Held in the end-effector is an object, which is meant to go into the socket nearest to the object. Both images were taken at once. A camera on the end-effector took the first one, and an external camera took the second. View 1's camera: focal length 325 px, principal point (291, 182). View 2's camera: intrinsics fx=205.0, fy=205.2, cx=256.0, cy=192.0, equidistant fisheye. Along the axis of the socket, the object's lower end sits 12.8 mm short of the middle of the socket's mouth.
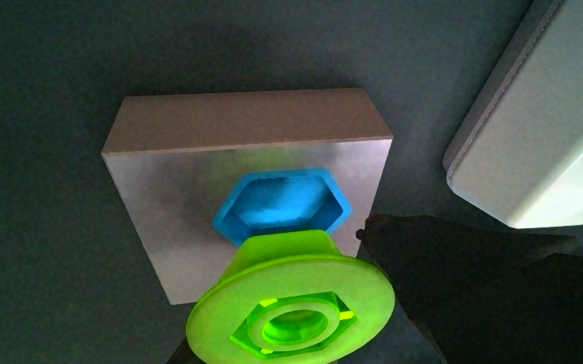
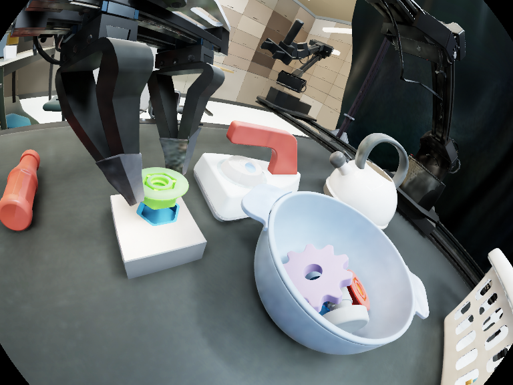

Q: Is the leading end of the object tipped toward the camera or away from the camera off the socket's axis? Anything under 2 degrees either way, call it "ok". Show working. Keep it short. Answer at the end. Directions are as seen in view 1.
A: If it were straight, the object would be seen about 60° from end-on
It's seen about 54° from end-on
Its rear end leans 60 - 54 = 6° toward the camera, so its leading end points away from the camera
So: away
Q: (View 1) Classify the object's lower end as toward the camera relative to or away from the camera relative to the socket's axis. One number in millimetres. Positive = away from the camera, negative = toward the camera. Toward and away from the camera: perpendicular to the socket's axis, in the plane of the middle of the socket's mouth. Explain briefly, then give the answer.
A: View 1: leading end at (285, 272), socket at (283, 217)
View 2: leading end at (158, 197), socket at (158, 209)
Let g be the gap along the axis, d the offset away from view 1's camera, and s the offset to the right in view 1
s ≈ -1.7 mm
In view 1 it looks 11.0 mm out along the axis: 0.77 g + 0.64 d + 0.01 s = 11.0
In view 2 it looks 7.5 mm out along the axis: 0.72 g - 0.62 d + 0.32 s = 7.5
Solving: g = 12.8 mm, d = 1.9 mm
So: 1.9
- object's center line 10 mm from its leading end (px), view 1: (293, 318)
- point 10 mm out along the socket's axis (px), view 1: (290, 254)
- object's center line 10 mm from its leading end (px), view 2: (159, 183)
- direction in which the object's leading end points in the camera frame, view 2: [-0.31, 0.83, 0.47]
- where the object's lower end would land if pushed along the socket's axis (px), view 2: (157, 211)
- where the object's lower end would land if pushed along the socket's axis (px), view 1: (277, 223)
